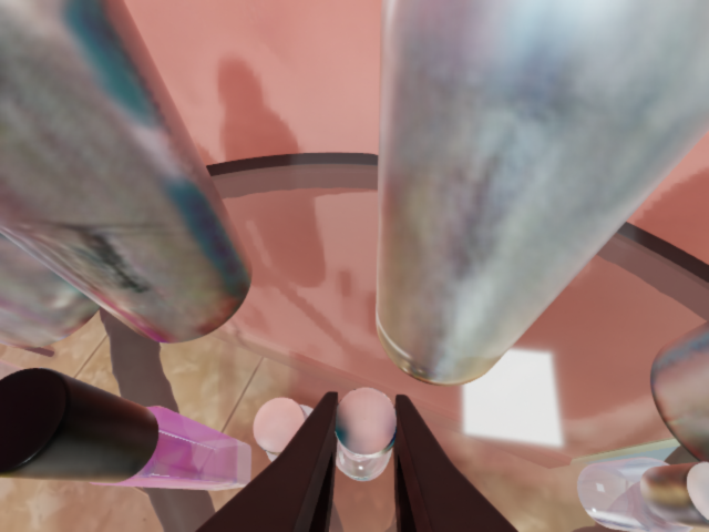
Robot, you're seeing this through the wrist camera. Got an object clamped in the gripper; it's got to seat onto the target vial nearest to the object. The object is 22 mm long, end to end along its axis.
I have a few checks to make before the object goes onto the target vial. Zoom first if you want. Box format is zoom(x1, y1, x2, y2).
zoom(320, 380, 440, 500)
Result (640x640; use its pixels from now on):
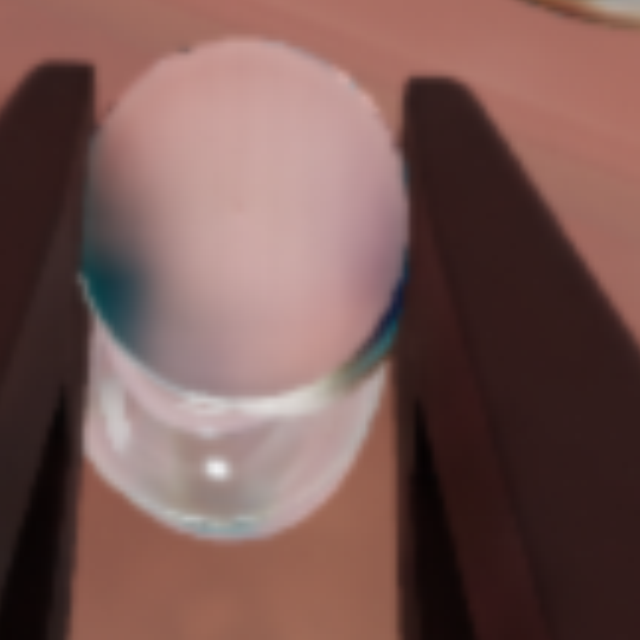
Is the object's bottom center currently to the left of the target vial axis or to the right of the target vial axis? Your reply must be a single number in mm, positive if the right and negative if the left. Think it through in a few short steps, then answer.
Bottom at (273, 256), target vial at (210, 301)
Gap along the axis ≈ 10.6 mm
Pushed straight on, it lands at (274, 281)
Its miss has a component of 64.5 px to the right
Scale that way ≈ 16.12 px/mm
Offset = 64.5 / 16.12 = 4.0 mm
=> +4.0
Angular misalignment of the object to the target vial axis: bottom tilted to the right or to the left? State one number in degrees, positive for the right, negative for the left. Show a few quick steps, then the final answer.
Bottom at (273, 256)
20 mm back along its center line: (243, 219)
If it were straight, that would be at (271, 196)
The difference has a component of 29.1 px to the left
At about 20.31 px/mm, that's 29.1 / 20.31 = 1.4 mm
Its top leans asin(1.4 / 20) = 4° that way, so its bottom points to the right
=> +4
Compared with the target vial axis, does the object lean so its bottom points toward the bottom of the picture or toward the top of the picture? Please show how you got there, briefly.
Bottom at (273, 256)
20 mm back along its center line: (243, 219)
If it were straight, that would be at (271, 196)
The difference has a component of 22.3 px toward the bottom of the picture
At about 21.58 px/mm, that's 22.3 / 21.58 = 1.0 mm
Its top leans asin(1.0 / 20) = 3° that way, so its bottom points toward the top of the picture
=> Up
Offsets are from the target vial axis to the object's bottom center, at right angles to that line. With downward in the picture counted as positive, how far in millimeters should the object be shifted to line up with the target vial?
+1.1 mm
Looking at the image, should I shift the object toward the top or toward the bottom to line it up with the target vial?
Shift it toward the bottom of the image.
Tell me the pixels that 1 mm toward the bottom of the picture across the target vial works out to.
17.5
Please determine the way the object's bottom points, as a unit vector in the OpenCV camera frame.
[0.11, 0.46, 0.88]
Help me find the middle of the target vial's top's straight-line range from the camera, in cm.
13.9 cm
